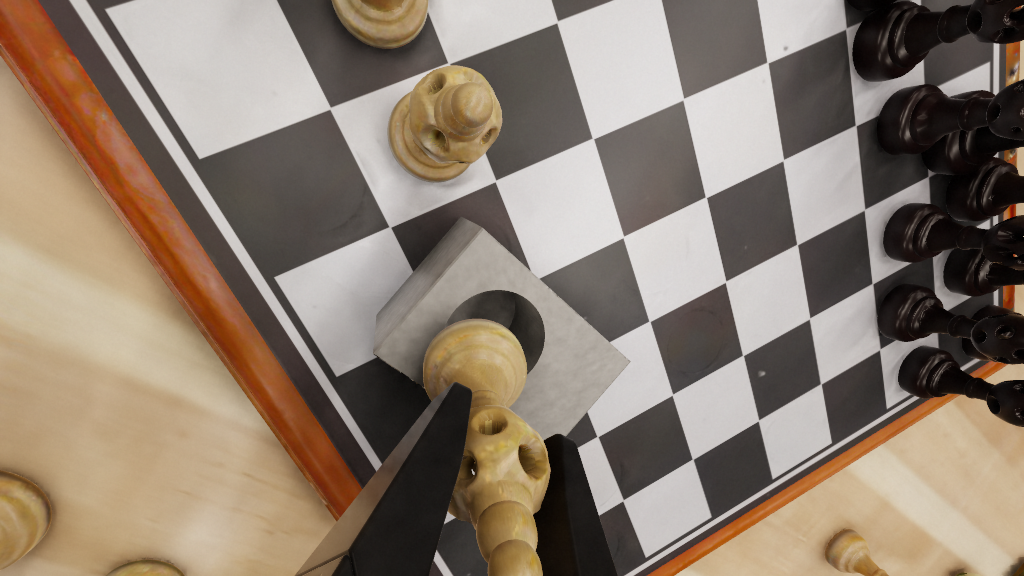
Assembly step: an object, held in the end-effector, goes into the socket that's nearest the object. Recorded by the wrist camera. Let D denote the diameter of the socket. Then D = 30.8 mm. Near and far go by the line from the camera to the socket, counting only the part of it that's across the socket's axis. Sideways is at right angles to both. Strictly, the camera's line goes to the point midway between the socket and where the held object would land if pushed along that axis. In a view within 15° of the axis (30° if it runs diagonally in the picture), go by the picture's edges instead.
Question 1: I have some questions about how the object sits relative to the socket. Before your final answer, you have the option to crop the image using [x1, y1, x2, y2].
[340, 96, 820, 576]
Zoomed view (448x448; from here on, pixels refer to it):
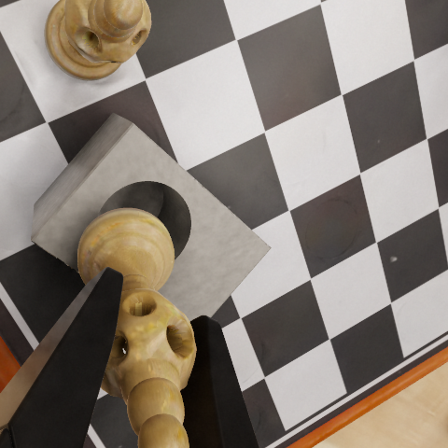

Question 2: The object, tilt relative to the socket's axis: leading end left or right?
Right

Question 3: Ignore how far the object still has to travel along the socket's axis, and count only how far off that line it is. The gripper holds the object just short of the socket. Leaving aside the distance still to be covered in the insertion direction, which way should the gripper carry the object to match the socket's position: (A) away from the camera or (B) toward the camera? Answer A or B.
B

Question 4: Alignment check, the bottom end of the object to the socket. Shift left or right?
Right

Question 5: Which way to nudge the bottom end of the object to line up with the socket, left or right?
Right

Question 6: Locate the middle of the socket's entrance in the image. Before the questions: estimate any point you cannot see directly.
(144, 229)

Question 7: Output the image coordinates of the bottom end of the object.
(125, 247)

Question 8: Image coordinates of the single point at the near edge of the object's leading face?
(104, 211)

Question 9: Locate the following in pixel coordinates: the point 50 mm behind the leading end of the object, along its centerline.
(144, 374)

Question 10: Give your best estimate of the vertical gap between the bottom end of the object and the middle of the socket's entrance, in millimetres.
2.6 mm

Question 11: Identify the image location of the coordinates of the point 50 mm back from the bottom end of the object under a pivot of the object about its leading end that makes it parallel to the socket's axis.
(174, 355)

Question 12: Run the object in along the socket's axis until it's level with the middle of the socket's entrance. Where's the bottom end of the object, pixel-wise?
(123, 244)
